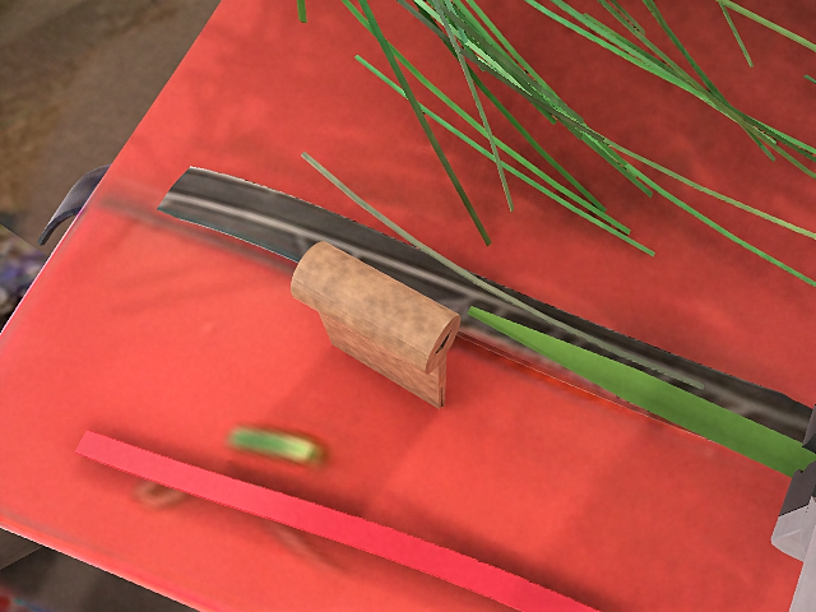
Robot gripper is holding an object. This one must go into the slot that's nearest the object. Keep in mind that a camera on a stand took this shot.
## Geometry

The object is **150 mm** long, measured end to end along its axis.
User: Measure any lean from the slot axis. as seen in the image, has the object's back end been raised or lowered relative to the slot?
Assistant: it's been raised.

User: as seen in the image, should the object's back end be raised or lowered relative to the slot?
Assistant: it should be lowered.

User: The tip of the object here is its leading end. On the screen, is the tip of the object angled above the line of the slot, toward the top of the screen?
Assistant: No

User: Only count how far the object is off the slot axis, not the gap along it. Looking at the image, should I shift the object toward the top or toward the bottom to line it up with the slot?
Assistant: Shift it toward the bottom of the image.

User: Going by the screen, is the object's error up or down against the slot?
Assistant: The error is up on the screen.

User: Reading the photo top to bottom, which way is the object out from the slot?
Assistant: Toward the top
